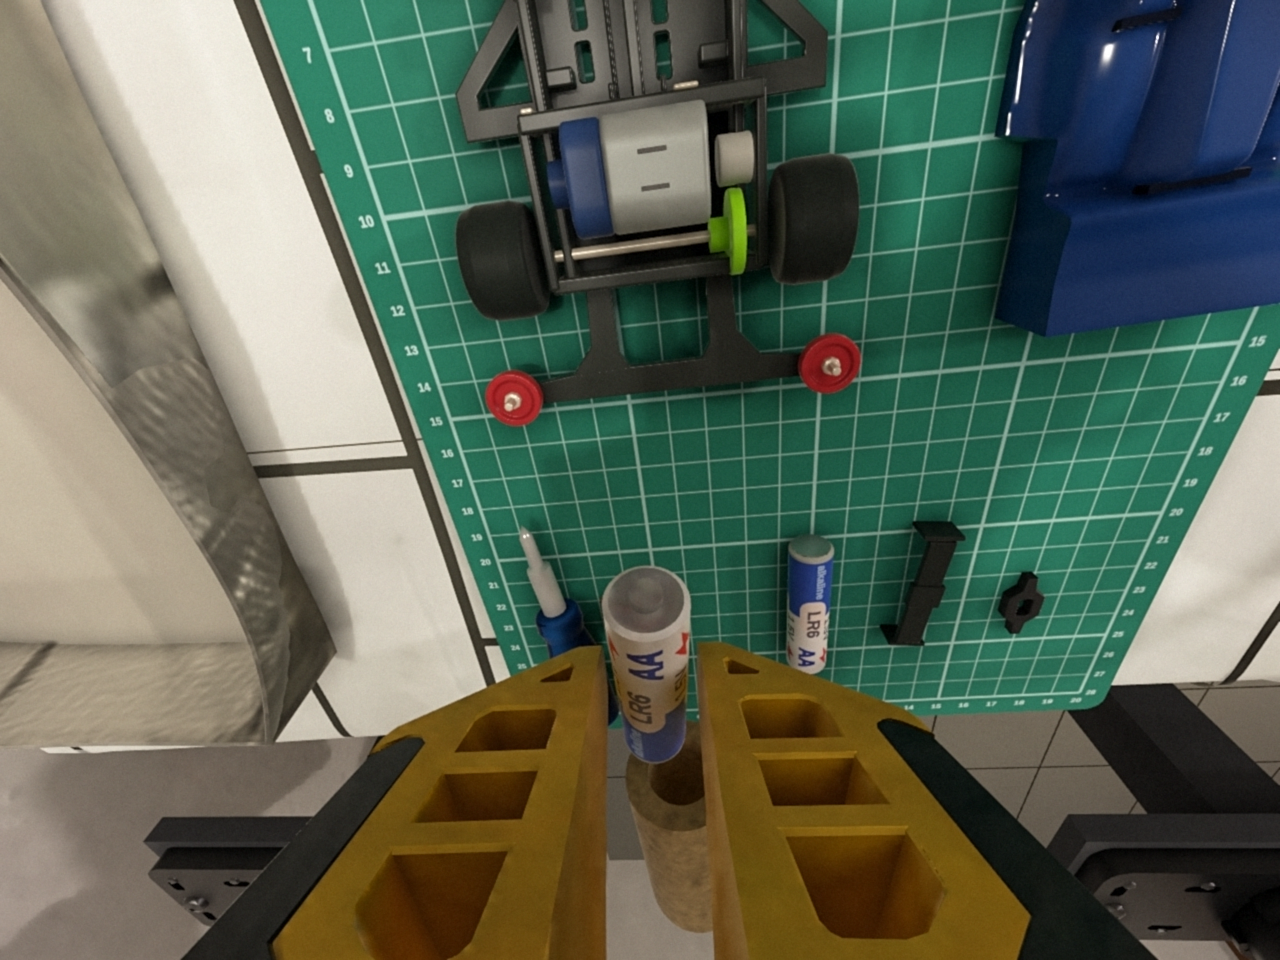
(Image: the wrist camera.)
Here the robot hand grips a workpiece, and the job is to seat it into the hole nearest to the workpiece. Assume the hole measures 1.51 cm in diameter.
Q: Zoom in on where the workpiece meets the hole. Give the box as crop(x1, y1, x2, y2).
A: crop(440, 550, 850, 960)
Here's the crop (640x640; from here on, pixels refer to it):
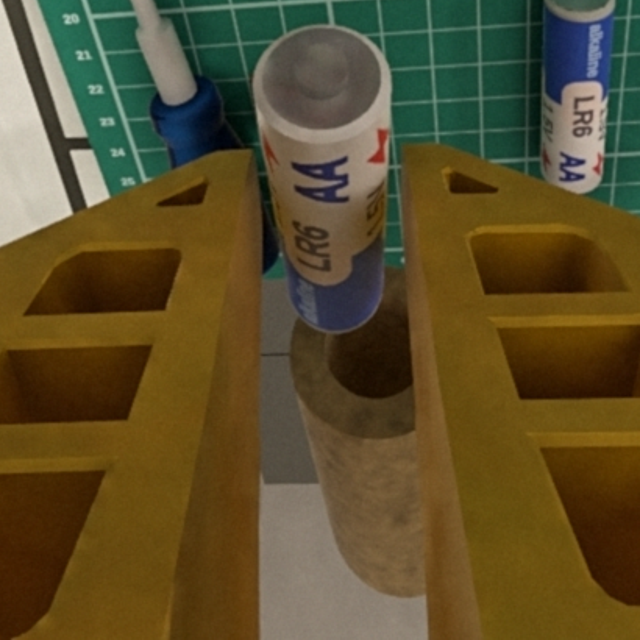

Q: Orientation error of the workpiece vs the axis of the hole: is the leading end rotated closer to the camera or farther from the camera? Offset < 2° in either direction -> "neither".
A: farther

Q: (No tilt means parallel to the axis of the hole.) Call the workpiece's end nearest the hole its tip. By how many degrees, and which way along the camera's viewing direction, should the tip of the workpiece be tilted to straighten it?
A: 14° toward the camera

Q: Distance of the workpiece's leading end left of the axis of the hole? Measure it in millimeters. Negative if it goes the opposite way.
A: +4

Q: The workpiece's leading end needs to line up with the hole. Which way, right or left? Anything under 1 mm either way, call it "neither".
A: right

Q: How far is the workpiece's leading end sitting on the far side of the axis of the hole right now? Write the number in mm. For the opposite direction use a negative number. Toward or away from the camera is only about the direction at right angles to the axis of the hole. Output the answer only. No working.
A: -1

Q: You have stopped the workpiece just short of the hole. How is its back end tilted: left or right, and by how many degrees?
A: Right, 3°

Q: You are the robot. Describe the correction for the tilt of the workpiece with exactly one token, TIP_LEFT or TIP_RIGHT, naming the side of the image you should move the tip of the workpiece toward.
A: TIP_RIGHT

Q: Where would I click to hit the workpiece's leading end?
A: [335, 284]

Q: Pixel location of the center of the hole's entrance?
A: [376, 344]

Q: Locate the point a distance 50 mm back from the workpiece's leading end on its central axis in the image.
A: [321, 71]

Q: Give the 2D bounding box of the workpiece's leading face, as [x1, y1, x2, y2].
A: [288, 236, 382, 336]

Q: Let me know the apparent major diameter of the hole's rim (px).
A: 104 px

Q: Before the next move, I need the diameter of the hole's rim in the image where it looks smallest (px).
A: 103 px

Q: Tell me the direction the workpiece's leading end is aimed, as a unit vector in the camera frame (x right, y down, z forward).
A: [0.05, 0.73, 0.68]

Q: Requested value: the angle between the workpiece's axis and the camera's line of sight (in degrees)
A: 20°

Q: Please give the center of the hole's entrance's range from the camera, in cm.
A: 13.2 cm

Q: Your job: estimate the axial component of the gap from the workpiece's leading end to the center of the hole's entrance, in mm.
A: 16 mm

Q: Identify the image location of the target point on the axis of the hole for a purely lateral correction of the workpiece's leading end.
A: [364, 274]

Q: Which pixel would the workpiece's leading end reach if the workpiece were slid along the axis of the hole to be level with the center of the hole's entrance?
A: [348, 353]
